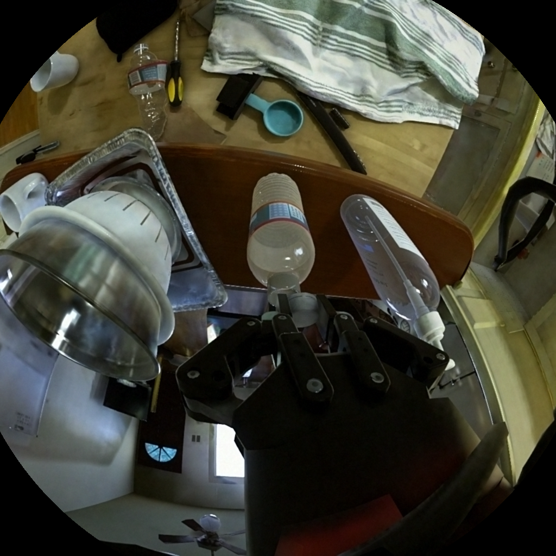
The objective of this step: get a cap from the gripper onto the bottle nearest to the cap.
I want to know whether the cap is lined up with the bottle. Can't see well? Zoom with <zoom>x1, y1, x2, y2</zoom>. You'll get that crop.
<zoom>230, 250, 330, 350</zoom>
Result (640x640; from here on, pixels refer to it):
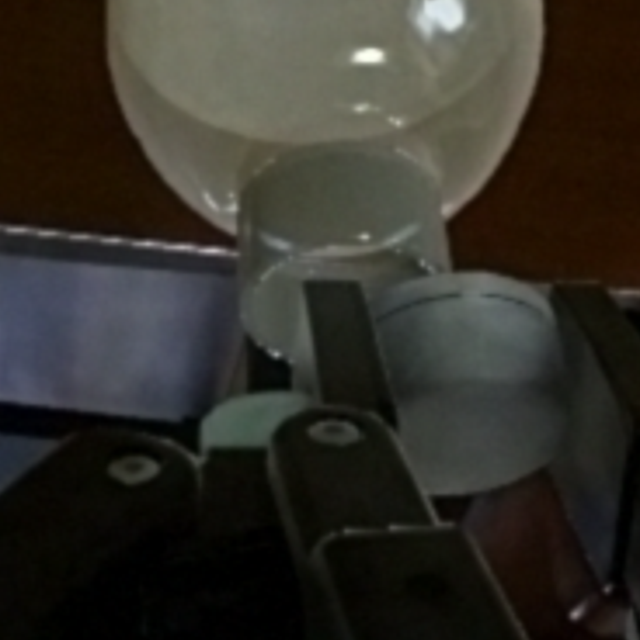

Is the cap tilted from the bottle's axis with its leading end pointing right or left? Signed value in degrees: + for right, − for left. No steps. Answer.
-1

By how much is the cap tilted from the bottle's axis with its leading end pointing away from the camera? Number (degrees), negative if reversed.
1

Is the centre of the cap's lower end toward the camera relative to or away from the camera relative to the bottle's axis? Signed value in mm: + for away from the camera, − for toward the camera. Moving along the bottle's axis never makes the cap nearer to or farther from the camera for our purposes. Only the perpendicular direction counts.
6.2

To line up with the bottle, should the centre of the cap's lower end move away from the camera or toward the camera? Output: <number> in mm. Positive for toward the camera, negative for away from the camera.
6.2

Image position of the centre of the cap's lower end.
(448, 339)

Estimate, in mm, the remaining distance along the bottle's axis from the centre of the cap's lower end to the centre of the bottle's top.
1.8 mm

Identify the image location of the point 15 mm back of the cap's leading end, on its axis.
(464, 439)

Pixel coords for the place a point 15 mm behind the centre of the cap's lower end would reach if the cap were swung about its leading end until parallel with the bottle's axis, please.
(462, 441)

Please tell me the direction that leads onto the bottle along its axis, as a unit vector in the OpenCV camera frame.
[-0.04, -0.72, 0.69]

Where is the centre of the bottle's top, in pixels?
(346, 306)

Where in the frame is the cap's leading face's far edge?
(452, 400)
